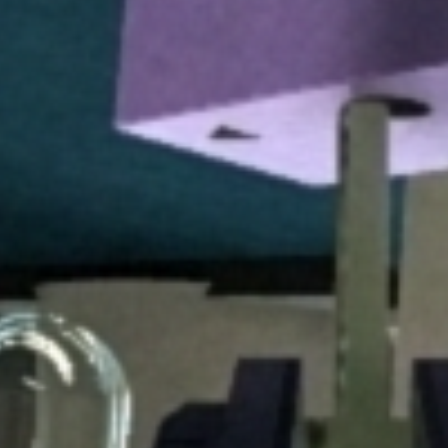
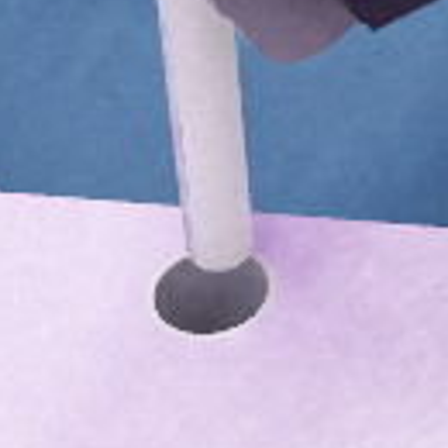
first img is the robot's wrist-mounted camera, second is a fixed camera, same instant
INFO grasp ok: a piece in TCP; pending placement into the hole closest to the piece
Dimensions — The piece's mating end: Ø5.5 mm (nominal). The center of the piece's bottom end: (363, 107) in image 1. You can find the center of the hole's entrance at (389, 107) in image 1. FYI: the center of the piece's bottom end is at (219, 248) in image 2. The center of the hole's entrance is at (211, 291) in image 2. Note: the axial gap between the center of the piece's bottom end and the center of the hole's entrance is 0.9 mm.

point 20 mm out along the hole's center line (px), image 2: (176, 106)
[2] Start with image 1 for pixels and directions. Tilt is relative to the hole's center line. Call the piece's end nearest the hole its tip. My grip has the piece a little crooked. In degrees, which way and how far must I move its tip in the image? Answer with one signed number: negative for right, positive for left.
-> -3°
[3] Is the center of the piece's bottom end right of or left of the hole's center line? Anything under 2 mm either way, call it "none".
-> left
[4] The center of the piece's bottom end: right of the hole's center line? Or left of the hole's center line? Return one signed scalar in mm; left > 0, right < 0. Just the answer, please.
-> +2.8
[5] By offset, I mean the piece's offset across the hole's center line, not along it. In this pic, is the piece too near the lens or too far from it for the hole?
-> Too near
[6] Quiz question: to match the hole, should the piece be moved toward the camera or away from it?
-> Away from it
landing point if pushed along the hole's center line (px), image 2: (221, 256)
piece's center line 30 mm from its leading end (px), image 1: (360, 380)
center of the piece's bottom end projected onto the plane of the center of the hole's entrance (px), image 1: (364, 99)
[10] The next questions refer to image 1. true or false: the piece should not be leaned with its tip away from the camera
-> true
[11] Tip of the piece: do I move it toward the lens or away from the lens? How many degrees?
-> Toward the lens, 2°
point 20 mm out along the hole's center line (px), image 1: (377, 285)
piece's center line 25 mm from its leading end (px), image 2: (196, 17)
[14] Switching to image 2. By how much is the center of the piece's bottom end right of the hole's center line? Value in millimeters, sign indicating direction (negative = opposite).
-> +1.3
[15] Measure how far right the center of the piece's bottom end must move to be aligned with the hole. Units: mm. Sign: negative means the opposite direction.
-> -1.3
